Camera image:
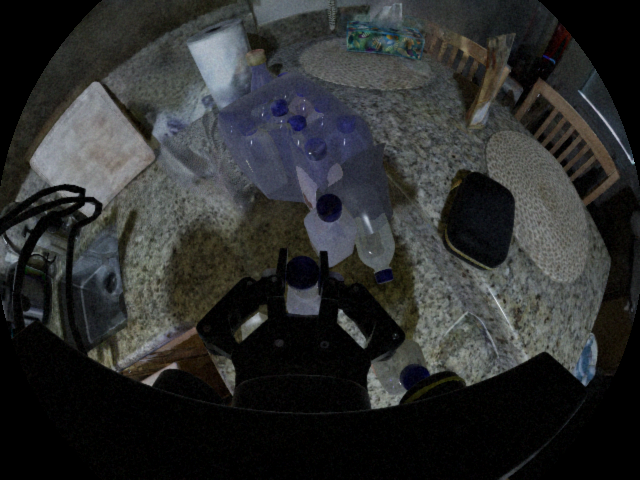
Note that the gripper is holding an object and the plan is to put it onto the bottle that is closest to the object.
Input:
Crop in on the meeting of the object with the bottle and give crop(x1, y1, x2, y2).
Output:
crop(250, 230, 350, 330)
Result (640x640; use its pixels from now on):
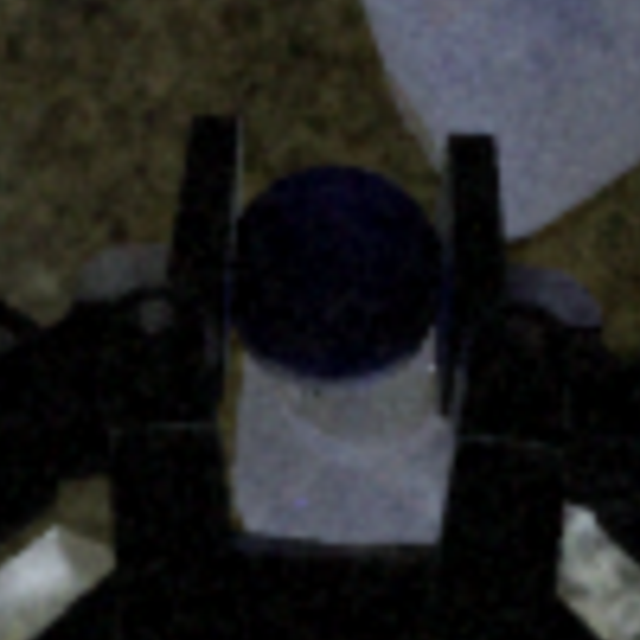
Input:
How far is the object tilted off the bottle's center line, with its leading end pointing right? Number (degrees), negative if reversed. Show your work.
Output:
Leading end at (332, 292)
20 mm back along its center line: (334, 267)
If it were straight, that would be at (309, 265)
The difference has a component of 24.5 px right
At about 7.4 px/mm, that's 24.5 / 7.4 = 3.3 mm
Its tail end leans asin(3.3 / 20) = 9° that way, so its leading end points left
=> -9
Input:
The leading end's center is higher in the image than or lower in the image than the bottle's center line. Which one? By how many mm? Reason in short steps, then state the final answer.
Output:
Leading end at (332, 292), bottle at (352, 359)
Gap along the axis ≈ 22.7 mm
Pushed straight on, it lands at (353, 318)
Its miss has a component of 41.5 px up in the image
Scale that way ≈ 6.08 px/mm
Offset = 41.5 / 6.08 = 6.8 mm
=> Higher, 6.8 mm
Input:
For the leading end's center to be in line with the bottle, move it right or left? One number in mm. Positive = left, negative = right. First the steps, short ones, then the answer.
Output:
Leading end at (332, 292), bottle at (352, 359)
Gap along the axis ≈ 22.7 mm
Pushed straight on, it lands at (353, 318)
Its miss has a component of 0.7 px right
Scale that way ≈ 6.13 px/mm
Offset = 0.7 / 6.13 = 0.1 mm
=> 0.1
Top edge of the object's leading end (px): (334, 190)
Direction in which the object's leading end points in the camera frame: [-0.09, 0.32, 0.94]
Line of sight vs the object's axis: 10°
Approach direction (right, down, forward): [0.07, 0.33, 0.94]
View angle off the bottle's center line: 11°
